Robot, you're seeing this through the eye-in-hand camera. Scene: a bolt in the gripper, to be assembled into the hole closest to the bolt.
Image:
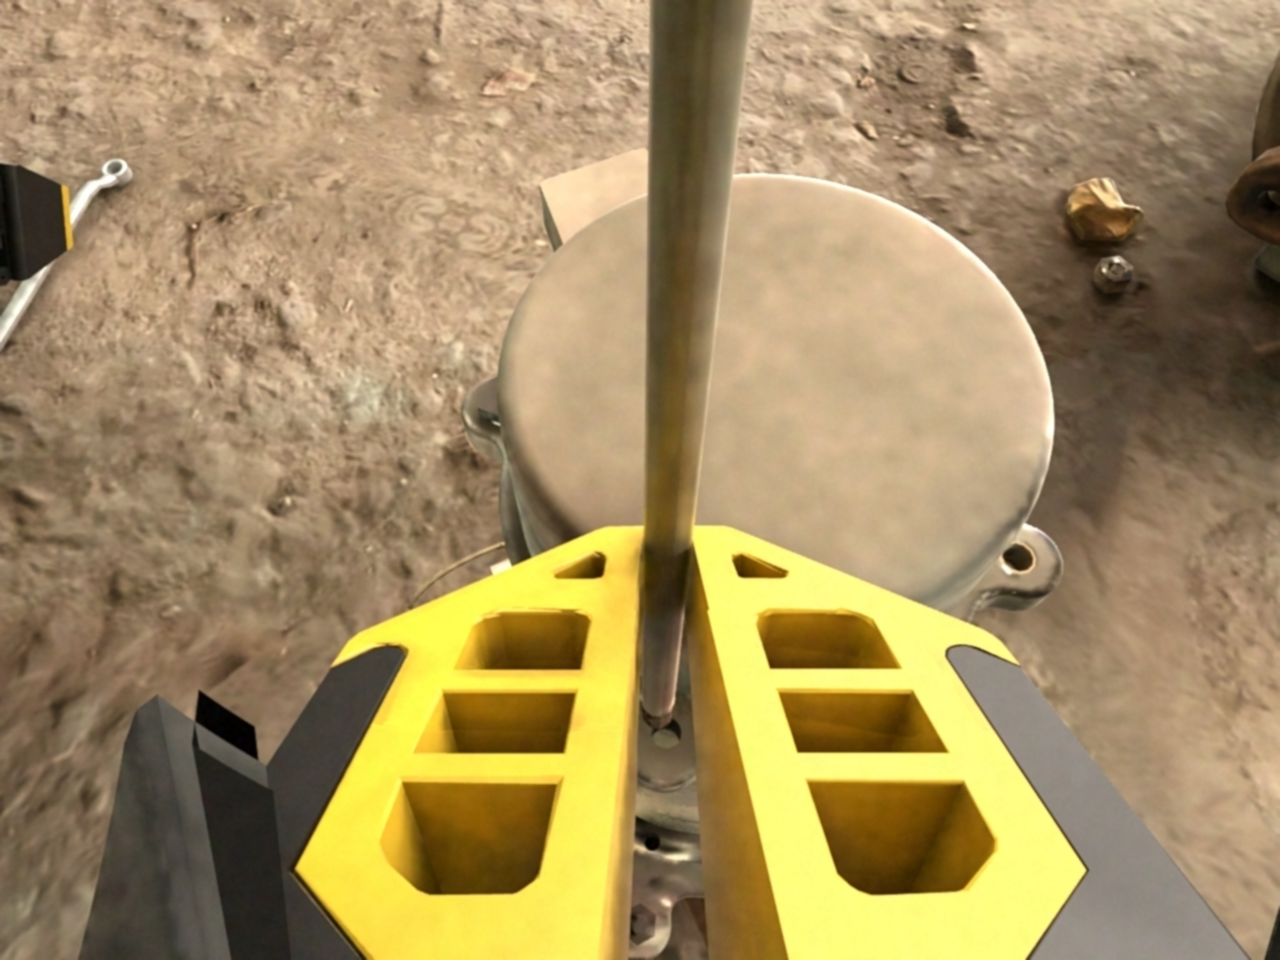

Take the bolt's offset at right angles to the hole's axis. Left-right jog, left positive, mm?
-2.2 mm
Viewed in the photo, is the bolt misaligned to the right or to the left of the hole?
Left
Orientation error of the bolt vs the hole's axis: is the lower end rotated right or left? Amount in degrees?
0.1° left
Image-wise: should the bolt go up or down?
Up
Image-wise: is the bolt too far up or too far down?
Too far down
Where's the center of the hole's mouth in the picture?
(666, 732)
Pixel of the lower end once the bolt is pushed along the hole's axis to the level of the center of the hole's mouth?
(655, 743)
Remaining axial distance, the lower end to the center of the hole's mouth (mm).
Hard to tell from nearly end-on: about 20 to 39 mm. A look from the side would help.
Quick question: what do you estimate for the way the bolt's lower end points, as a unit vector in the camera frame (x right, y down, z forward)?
[0.00, 0.52, 0.85]
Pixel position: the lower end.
(657, 714)
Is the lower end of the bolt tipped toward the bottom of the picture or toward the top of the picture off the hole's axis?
Down
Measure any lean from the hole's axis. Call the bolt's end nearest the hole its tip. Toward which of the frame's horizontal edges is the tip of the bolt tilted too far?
Toward the bottom edge
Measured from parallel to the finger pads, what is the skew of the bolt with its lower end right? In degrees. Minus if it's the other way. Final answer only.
-0.3
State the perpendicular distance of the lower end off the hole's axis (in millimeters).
3.0
